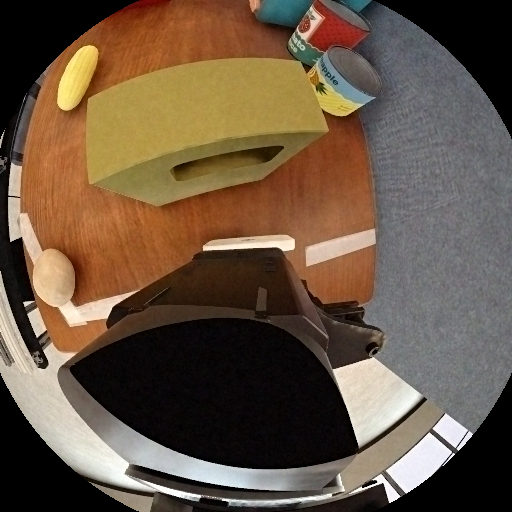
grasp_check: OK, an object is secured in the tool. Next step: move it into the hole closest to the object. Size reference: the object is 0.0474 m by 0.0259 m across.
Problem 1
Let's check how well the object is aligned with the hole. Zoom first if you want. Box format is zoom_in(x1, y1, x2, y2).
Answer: zoom_in(140, 130, 330, 320)
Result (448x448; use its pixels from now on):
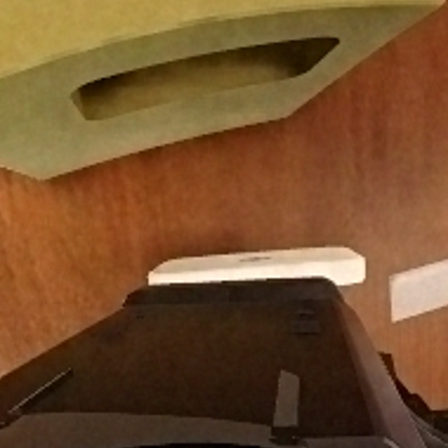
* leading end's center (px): [255, 258]
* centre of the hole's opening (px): [204, 77]
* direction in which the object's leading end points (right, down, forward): [-0.07, -0.97, -0.22]
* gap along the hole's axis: 38.1 mm
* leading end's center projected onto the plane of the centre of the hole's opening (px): [215, 99]
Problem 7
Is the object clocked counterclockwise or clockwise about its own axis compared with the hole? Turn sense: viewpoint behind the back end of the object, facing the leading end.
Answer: counterclockwise
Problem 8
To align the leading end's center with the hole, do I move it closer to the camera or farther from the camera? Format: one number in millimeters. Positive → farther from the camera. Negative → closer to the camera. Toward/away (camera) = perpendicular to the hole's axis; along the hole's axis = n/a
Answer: -20.3
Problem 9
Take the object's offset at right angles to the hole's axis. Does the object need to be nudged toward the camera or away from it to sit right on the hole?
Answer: Toward it
